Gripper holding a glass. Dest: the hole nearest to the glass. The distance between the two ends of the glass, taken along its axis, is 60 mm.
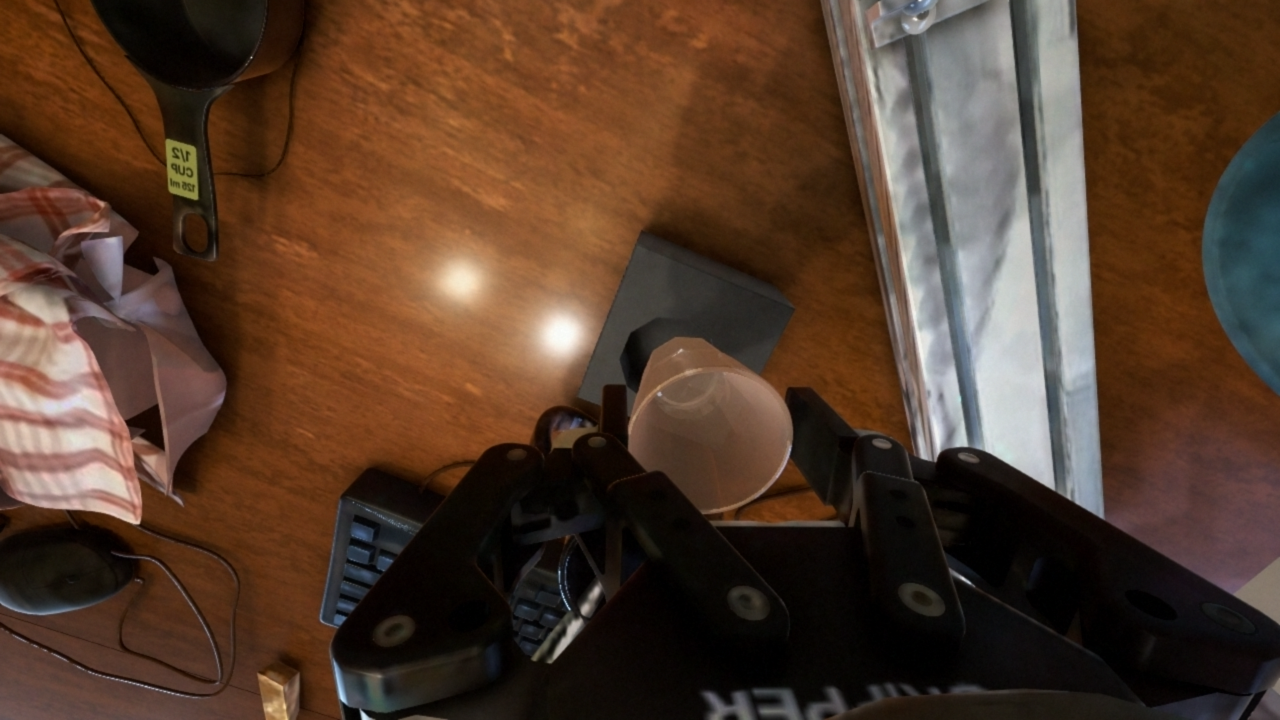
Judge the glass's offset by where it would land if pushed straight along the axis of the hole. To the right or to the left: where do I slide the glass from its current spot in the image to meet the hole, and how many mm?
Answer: To the left, 6.9 mm

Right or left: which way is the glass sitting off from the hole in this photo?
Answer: right

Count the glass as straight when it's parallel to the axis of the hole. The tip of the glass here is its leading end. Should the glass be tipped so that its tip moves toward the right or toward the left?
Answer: Its tip should move toward the right.

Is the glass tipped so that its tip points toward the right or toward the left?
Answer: Its tip points toward the left.

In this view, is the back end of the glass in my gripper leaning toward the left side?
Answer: No

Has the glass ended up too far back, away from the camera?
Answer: No

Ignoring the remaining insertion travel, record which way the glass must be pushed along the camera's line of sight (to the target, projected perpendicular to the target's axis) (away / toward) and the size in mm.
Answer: Away, 5.8 mm
